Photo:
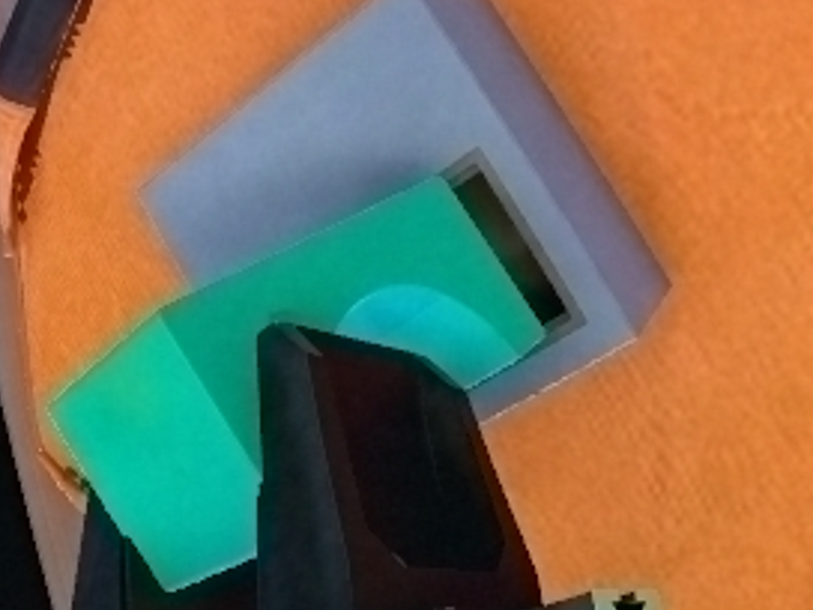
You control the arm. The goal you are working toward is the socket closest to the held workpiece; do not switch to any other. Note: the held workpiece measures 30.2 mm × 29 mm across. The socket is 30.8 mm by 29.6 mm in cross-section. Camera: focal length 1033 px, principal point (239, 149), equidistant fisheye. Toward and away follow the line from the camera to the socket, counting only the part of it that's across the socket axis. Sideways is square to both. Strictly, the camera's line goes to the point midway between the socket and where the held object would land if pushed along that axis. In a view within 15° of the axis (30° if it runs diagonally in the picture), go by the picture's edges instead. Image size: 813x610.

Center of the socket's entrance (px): (449, 287)
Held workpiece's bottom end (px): (428, 298)
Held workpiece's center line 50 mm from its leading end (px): (214, 433)
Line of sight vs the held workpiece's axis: 37.9 degrees
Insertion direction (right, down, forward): [0.53, -0.09, 0.85]
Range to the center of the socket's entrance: 17.1 cm
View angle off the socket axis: 23.8 degrees
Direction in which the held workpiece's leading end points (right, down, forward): [0.65, -0.23, 0.72]
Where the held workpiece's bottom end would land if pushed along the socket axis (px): (448, 286)
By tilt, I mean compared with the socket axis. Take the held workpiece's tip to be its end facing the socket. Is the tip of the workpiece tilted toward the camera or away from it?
toward
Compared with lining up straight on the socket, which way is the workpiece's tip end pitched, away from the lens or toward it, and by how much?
Toward the lens, 12.7°
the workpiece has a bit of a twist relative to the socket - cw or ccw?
ccw
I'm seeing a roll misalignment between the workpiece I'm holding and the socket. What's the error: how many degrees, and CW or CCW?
2.0° CCW
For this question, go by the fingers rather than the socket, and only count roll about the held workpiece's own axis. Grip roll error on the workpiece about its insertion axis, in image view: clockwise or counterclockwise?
counterclockwise
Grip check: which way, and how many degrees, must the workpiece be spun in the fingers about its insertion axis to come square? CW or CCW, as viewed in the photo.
CW 2.1°
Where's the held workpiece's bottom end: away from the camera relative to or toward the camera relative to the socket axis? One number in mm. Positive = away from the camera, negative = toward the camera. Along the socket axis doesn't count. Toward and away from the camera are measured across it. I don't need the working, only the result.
0.1
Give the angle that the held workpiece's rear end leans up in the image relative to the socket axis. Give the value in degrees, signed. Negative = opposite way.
-1.3
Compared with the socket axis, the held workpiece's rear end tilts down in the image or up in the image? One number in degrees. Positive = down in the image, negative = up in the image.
1.3
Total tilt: 12.8 degrees
